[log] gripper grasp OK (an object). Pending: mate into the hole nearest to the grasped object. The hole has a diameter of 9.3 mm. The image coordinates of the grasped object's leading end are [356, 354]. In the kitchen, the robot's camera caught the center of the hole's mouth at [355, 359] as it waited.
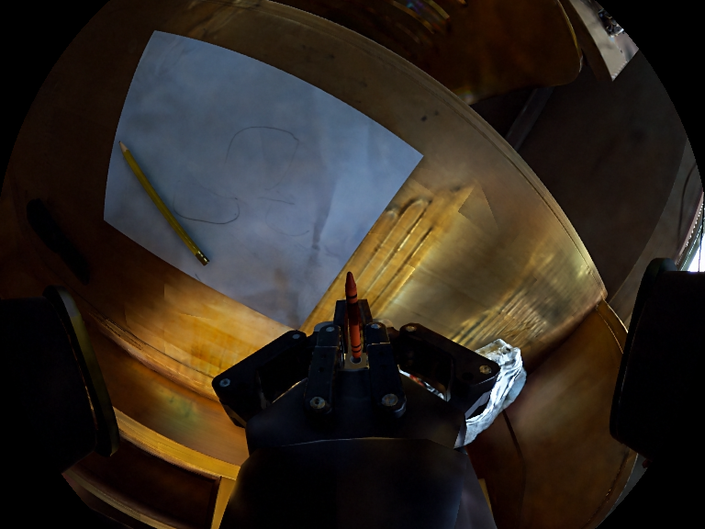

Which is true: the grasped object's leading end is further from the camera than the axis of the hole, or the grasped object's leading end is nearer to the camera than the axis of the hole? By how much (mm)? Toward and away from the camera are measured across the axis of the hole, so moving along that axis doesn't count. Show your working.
Leading end at [356, 354], hole at [355, 359]
Gap along the axis ≈ 8.9 mm
Pushed straight in, it lands at [355, 361]
Its miss has a component of 1.6 px nearer to the camera
Scale that way ≈ 0.86 px/mm
Offset = 1.6 / 0.86 = 1.9 mm
Answer: nearer, 1.9 mm

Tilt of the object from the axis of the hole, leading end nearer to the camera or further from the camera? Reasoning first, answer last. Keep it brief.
If it were straight, the object would be seen about 40° from end-on
It's seen about 38° from end-on
Its rear end leans 40 - 38 = 2° nearer to the camera, so its leading end points further from the camera
Answer: further
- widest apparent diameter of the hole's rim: 10 px
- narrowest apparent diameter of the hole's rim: 8 px
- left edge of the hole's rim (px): [350, 358]
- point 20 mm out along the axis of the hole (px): [358, 345]
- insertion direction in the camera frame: [-0.08, 0.87, 0.49]
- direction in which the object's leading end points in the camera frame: [0.06, 0.85, 0.52]
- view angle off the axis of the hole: 39°
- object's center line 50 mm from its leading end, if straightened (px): [363, 311]
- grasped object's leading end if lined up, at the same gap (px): [356, 353]
